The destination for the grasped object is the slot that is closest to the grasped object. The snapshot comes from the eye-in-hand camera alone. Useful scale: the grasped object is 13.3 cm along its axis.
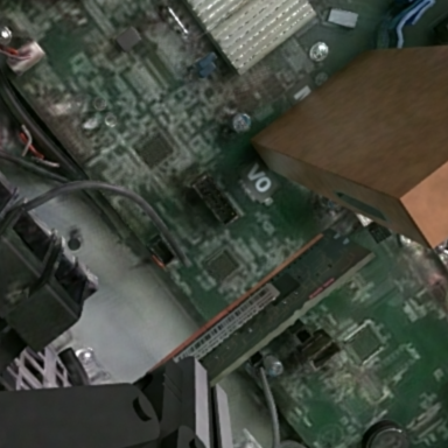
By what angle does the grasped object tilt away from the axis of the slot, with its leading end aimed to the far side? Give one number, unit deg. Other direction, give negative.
0.3
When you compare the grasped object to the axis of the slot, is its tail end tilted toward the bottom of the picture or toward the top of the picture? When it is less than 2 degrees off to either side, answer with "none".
none
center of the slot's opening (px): (358, 204)
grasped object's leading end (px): (350, 240)
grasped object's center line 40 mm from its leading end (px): (239, 329)
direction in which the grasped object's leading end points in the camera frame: [0.78, -0.63, -0.01]
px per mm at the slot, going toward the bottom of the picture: 3.5
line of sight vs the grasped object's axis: 80.2 degrees
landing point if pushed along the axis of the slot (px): (374, 221)
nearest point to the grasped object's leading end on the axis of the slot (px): (334, 223)
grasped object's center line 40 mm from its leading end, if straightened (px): (237, 327)
